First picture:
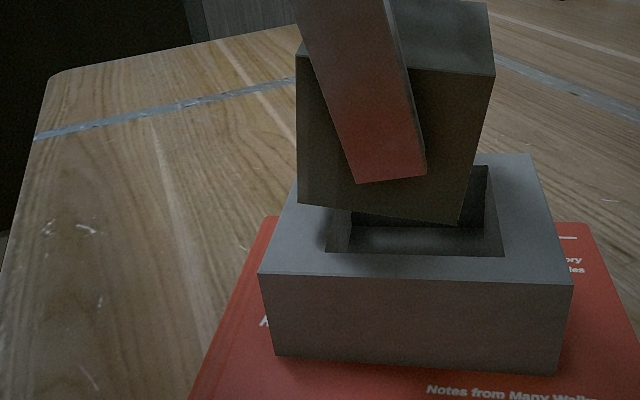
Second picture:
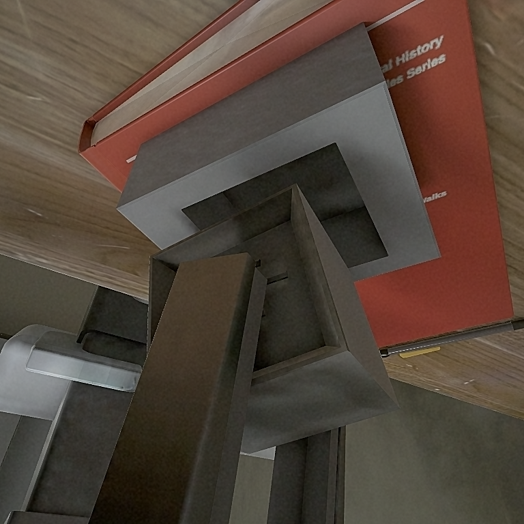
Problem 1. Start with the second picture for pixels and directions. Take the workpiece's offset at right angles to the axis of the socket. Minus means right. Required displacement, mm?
-11.9 mm

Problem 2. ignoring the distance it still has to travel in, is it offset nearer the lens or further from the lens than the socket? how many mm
further from the lens, 1.4 mm

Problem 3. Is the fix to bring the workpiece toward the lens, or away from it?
Toward the lens, 1.4 mm.

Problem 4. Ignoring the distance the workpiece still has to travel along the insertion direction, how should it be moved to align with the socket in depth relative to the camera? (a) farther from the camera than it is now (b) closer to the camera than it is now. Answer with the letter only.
b

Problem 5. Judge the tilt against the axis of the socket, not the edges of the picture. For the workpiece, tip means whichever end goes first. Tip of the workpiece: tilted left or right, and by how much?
Left by 10°

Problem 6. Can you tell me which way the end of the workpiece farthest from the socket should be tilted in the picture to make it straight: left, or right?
Left

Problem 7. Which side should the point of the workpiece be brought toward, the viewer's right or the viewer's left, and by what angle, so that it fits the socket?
The viewer's right, 10°

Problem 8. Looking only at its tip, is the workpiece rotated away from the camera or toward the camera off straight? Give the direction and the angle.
Toward the camera, 2°

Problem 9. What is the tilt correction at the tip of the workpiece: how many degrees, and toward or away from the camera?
2° away from the camera

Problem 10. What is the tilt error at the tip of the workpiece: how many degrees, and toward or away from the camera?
2° toward the camera
